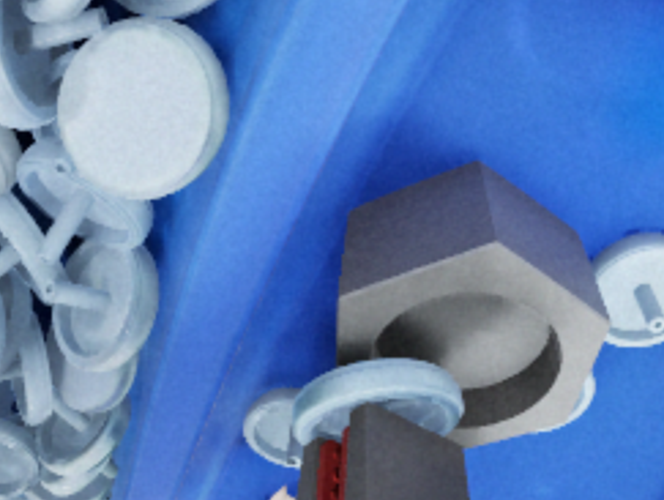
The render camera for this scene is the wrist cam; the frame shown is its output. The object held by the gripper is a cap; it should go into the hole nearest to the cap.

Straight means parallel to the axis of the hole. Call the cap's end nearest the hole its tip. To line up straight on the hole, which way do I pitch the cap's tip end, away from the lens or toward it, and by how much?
Away from the lens, 17°
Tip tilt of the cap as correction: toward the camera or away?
As correction, the tip should be tilted 17° away from the camera.
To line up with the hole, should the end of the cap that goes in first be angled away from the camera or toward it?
away
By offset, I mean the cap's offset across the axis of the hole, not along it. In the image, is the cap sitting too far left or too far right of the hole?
Left
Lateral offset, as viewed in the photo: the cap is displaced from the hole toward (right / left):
Left
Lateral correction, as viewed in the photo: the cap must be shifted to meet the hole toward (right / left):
Right
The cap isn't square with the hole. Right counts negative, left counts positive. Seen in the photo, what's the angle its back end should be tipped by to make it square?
8°
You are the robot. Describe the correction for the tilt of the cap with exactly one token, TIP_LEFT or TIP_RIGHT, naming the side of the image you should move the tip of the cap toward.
TIP_RIGHT
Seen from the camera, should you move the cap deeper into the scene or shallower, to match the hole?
Shallower
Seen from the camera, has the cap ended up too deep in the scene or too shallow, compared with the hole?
Too deep
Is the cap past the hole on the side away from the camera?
Yes
